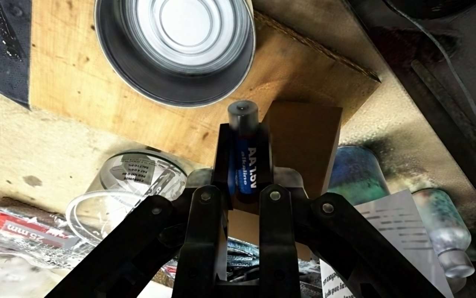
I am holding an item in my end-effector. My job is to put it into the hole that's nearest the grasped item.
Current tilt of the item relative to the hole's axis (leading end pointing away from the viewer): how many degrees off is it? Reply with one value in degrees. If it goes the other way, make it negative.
-7
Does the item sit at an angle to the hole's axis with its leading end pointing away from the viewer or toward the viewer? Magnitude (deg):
7 degrees toward
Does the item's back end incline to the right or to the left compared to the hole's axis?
right
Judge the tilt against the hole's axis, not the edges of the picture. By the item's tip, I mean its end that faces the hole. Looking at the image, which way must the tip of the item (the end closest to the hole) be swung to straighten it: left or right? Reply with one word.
right
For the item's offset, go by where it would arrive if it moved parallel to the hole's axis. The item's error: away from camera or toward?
Away from the camera.
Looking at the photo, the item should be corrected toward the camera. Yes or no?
Yes
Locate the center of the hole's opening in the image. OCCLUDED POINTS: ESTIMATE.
(249, 191)
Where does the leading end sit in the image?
(248, 185)
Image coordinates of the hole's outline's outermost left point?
(235, 194)
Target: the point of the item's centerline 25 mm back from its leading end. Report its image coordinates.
(245, 149)
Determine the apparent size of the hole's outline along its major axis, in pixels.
29
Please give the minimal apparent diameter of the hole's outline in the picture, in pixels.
23
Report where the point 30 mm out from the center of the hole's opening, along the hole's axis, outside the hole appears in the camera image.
(242, 153)
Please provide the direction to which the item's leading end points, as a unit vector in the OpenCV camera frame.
[0.08, 0.80, 0.60]
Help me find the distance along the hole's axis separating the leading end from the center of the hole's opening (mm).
3.5
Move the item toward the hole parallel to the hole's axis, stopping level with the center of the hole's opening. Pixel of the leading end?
(249, 189)
